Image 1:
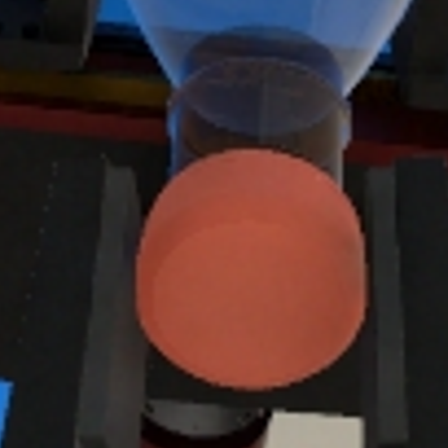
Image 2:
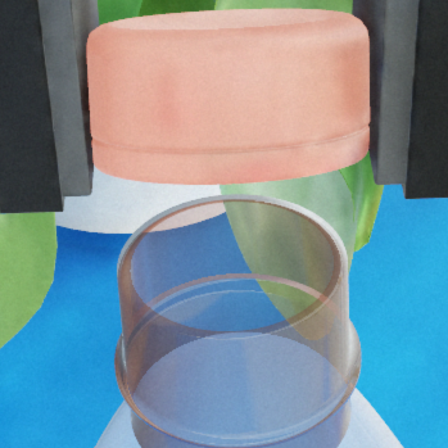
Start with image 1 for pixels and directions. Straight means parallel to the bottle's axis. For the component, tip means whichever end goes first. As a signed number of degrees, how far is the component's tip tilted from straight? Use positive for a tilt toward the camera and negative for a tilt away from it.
-25°
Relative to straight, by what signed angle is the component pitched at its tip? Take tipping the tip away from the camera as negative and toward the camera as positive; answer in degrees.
-25°
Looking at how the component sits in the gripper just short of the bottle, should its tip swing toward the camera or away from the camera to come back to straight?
Its tip should swing 25° toward the camera.
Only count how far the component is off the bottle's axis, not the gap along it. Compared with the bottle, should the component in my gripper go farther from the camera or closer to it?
It should go farther from the camera.
